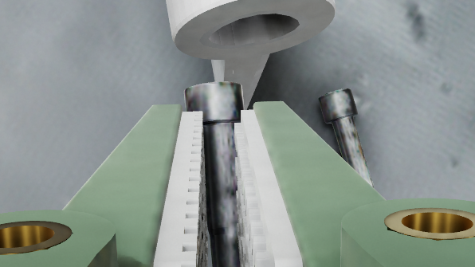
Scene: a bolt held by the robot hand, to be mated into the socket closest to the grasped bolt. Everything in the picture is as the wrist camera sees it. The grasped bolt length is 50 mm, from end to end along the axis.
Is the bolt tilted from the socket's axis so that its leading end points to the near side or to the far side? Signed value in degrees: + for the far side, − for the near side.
-4

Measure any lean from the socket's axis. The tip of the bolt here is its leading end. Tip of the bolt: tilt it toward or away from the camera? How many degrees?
Away, 4°

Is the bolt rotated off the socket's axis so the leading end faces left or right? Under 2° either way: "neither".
Right

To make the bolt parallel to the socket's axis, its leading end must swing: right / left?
Left
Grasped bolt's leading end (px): [212, 85]
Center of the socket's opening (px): [254, 29]
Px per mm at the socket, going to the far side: 2.3
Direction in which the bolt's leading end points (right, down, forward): [-0.10, -0.99, 0.06]
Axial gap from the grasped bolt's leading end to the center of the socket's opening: 8 mm
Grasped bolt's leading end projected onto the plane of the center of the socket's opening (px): [204, 38]
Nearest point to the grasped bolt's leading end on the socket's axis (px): [263, 76]
